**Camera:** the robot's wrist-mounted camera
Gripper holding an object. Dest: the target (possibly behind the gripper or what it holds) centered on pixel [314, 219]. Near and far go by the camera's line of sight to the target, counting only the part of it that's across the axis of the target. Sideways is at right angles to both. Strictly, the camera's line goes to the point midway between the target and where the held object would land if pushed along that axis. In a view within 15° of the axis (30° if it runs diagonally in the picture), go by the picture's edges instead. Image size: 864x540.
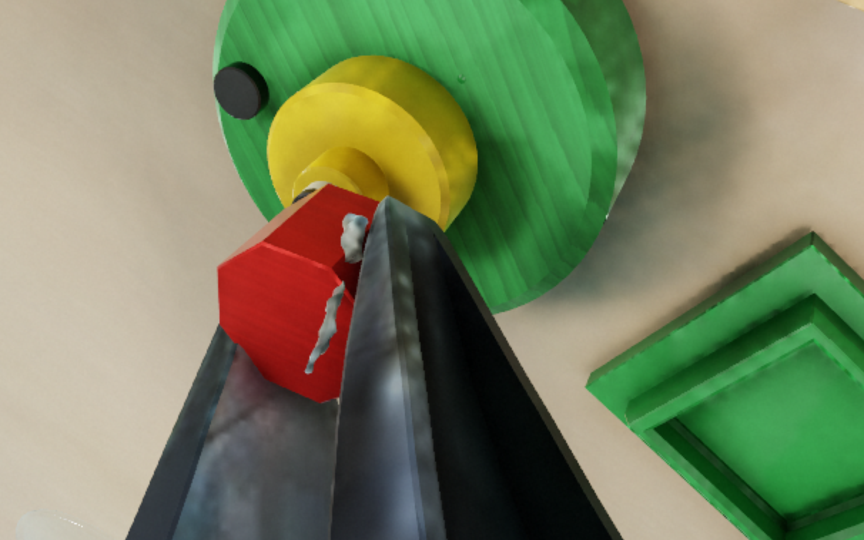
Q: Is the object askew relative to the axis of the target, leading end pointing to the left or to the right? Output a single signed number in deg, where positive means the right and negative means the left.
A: 1
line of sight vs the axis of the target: 44 degrees
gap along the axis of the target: 9 mm
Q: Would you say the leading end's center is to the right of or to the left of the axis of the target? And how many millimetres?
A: right, 7 mm
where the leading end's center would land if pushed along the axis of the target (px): (386, 225)
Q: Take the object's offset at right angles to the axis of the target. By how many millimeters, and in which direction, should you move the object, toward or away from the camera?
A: 8 mm away from the camera
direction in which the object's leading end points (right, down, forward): [0.42, -0.51, 0.75]
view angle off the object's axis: 44 degrees
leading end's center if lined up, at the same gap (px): (280, 253)
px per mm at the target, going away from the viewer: 5.3
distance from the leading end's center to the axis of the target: 11 mm
